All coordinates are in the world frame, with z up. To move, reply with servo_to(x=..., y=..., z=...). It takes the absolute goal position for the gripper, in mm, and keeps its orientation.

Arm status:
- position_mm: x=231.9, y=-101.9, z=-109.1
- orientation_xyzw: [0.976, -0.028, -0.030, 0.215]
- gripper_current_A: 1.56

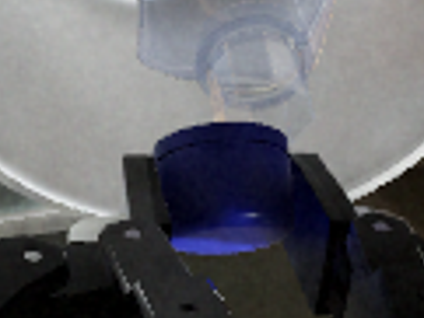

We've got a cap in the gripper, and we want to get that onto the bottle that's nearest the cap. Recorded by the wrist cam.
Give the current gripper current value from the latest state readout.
1.56 A
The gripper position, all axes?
x=231.9, y=-101.9, z=-109.1
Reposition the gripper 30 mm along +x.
servo_to(x=261.9, y=-101.9, z=-109.1)
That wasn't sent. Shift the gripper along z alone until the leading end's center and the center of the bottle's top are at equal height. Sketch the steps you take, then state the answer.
Now at x=231.9, y=-101.9, z=-109.1
Move by x=0.0, y=0.0, z=-11.6
x: 231.9 + 0.0 = 231.9
y: -101.9 + 0.0 = -101.9
z: -109.1 - 11.6 = -120.7
So: servo_to(x=231.9, y=-101.9, z=-120.7)
